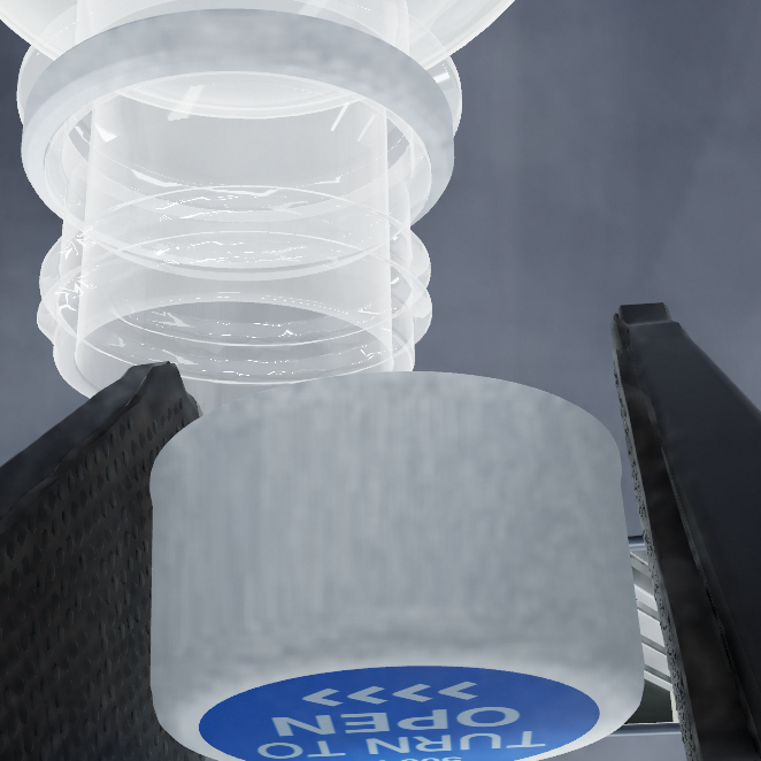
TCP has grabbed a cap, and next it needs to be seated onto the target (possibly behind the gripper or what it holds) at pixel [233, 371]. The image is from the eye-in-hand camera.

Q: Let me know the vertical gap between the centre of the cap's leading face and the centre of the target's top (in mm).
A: 7.6
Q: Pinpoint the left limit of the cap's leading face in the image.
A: (151, 486)
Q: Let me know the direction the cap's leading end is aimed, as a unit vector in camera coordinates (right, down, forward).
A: [-0.01, -0.86, 0.50]
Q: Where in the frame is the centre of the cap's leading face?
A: (383, 480)
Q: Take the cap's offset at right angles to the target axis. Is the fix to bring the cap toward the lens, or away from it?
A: Toward the lens, 0.9 mm.
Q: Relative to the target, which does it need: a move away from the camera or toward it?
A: toward
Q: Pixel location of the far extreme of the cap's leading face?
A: (375, 565)
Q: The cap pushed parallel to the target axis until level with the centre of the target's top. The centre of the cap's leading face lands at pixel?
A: (380, 375)
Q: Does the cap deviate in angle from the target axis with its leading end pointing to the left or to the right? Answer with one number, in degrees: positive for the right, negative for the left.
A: -1.3
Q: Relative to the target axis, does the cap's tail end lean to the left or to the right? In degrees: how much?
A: 1.3° right
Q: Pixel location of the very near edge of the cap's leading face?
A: (393, 369)
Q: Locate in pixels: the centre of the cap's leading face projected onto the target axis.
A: (232, 476)
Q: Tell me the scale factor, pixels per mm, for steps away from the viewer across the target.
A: 5.7
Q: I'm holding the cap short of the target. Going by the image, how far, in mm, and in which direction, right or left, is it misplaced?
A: 10.1 mm, right
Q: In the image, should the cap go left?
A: Yes
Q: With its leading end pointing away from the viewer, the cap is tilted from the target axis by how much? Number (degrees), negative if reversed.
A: +5.7
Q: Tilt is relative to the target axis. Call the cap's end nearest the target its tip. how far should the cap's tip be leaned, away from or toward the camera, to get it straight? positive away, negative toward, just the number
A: -5.7°
